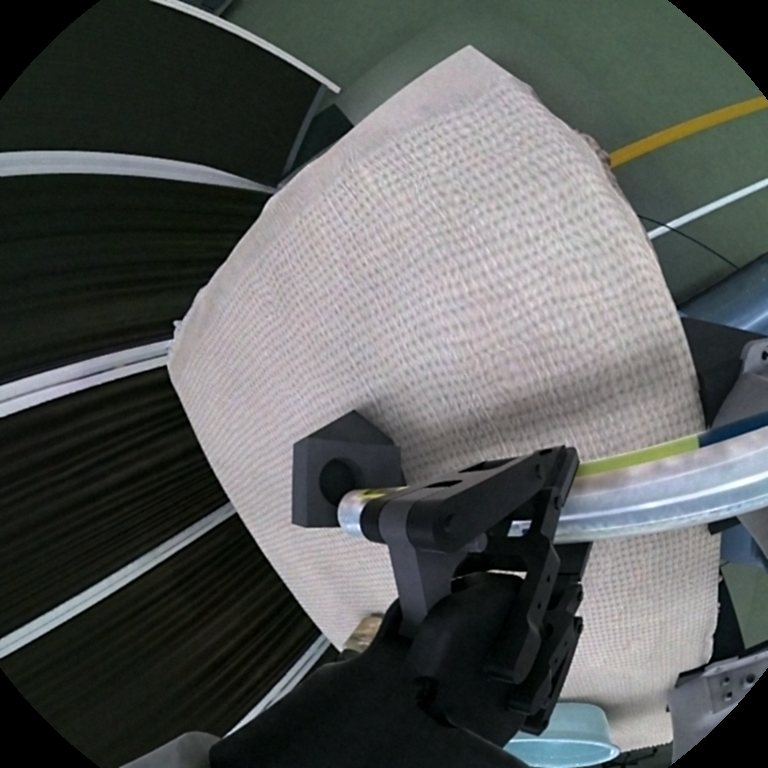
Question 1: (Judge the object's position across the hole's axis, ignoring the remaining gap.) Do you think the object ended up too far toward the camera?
No

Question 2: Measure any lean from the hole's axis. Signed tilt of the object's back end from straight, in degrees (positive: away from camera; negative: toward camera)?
+10°

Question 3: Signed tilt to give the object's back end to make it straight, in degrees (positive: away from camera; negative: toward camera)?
-10°

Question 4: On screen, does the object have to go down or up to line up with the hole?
Up
